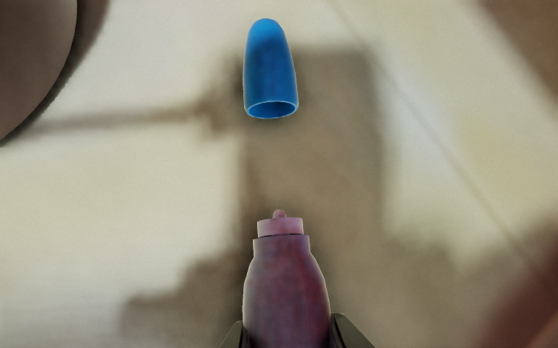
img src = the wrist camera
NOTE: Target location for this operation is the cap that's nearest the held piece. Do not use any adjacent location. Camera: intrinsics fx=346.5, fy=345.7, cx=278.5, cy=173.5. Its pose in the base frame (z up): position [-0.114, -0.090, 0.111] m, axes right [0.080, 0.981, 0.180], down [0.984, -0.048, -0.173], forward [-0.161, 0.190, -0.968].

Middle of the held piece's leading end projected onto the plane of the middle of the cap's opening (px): [270, 108]
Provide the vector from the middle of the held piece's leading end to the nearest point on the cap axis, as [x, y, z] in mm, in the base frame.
[0.0, 0.6, -1.6]
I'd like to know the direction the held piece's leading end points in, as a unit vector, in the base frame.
[-1.00, 0.02, -0.10]
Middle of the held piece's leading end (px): [278, 209]
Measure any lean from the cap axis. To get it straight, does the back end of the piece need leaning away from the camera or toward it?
Away from the camera
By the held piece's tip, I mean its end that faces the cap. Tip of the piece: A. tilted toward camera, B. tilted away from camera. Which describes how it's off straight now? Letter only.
B
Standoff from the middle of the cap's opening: 30 mm
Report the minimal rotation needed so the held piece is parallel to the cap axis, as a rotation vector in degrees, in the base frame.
[0, 5, 1]
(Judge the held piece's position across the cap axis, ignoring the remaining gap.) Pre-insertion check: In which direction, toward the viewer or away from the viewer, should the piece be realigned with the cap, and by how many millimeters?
Away from the viewer, 2 mm
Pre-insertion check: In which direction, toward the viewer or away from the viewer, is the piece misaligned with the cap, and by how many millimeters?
Toward the viewer, 2 mm
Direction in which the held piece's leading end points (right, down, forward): [-0.07, -0.96, 0.26]
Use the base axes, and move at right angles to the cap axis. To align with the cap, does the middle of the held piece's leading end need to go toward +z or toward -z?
-z
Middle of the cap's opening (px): [271, 110]
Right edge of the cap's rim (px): [295, 108]
